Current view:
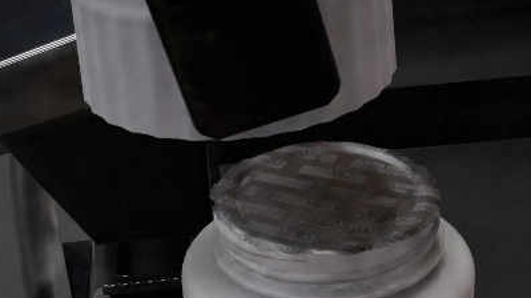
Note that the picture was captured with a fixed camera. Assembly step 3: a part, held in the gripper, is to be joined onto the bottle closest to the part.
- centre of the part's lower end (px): [239, 73]
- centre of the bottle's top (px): [324, 191]
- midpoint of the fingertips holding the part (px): [264, 61]
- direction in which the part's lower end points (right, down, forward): [0.08, 0.89, 0.45]
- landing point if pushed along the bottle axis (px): [245, 197]

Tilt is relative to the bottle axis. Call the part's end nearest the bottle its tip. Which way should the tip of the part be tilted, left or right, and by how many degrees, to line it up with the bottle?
Left, 3 degrees

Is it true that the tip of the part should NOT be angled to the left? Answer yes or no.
no

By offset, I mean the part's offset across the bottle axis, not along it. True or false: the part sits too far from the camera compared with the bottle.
False

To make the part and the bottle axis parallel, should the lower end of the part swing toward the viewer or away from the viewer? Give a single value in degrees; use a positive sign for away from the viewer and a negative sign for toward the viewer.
1

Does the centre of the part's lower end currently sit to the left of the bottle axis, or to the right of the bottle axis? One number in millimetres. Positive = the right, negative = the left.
-13.8

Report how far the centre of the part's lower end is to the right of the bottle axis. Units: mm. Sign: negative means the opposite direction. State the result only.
-13.8
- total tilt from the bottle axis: 3 degrees
